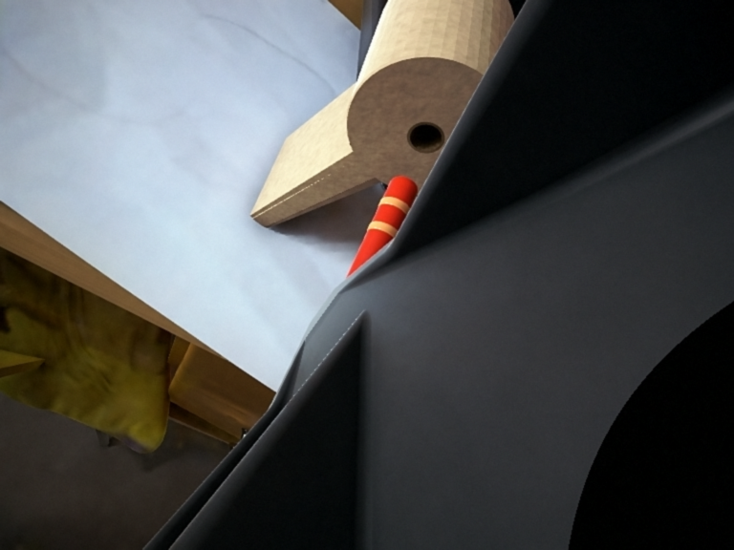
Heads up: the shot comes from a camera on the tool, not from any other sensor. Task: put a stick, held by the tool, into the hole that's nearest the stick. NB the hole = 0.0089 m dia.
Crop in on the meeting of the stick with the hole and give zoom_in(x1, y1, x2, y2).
zoom_in(290, 50, 560, 320)
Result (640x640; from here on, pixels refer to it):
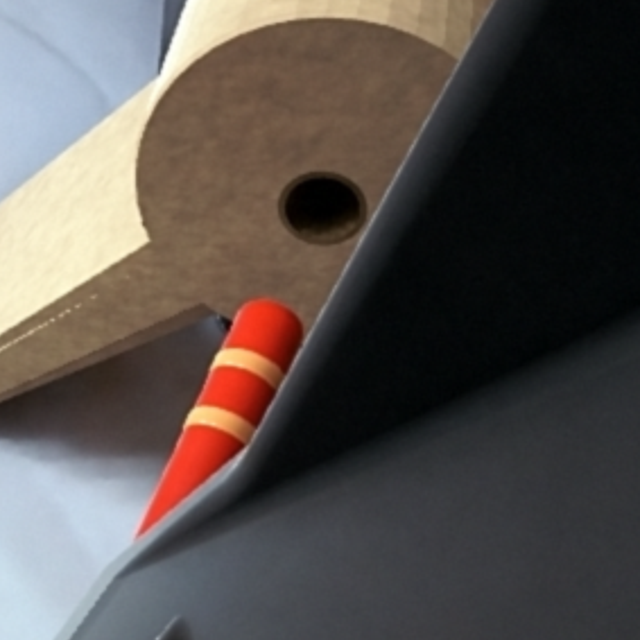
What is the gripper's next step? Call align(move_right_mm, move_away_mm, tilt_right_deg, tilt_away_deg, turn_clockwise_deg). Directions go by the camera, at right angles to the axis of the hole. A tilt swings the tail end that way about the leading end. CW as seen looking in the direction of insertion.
align(2.8, 4.6, 11, -12, 0)
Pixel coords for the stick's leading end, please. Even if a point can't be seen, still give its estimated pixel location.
[275, 316]
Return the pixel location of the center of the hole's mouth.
[322, 209]
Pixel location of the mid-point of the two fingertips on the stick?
[129, 629]
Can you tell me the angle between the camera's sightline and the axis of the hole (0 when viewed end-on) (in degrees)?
39
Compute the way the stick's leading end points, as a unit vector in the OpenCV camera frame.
[0.39, -0.87, 0.30]
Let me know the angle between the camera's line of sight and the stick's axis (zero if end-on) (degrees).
58
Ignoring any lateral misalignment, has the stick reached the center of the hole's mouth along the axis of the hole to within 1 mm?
no
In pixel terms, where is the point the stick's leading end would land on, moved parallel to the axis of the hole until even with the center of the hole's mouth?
[305, 173]
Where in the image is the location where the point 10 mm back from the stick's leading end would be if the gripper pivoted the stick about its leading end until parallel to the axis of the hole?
[259, 390]
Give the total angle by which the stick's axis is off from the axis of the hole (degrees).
16
